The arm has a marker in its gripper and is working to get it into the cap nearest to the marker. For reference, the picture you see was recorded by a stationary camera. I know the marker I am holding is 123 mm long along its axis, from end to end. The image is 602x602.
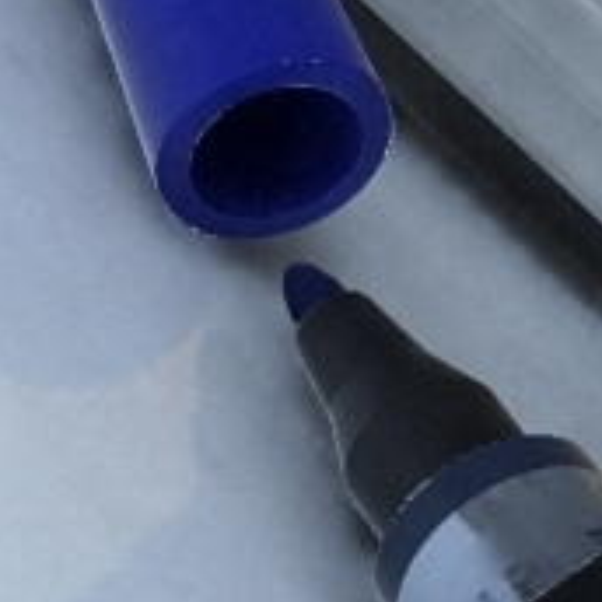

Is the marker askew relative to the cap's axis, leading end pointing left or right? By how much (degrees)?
11 degrees left
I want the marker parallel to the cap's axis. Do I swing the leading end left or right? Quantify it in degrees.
11 degrees right
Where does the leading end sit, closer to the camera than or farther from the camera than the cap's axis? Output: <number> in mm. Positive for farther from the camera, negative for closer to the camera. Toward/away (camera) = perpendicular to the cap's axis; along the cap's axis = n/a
8
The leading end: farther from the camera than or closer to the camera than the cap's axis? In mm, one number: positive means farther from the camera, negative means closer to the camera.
8
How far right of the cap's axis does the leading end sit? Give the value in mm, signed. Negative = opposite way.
-2
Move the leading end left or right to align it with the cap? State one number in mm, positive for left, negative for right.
-2
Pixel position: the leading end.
(291, 268)
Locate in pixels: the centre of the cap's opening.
(276, 152)
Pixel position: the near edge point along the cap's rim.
(252, 95)
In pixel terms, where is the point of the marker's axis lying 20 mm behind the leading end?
(416, 437)
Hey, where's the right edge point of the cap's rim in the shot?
(360, 117)
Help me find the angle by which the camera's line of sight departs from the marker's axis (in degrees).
50
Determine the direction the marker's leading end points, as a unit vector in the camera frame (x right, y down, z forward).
[-0.48, -0.60, 0.65]
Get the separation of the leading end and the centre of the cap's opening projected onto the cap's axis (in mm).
4
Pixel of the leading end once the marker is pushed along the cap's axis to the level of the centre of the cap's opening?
(275, 229)
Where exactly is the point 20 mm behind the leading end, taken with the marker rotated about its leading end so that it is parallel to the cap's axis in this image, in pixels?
(370, 458)
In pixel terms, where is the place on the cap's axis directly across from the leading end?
(292, 191)
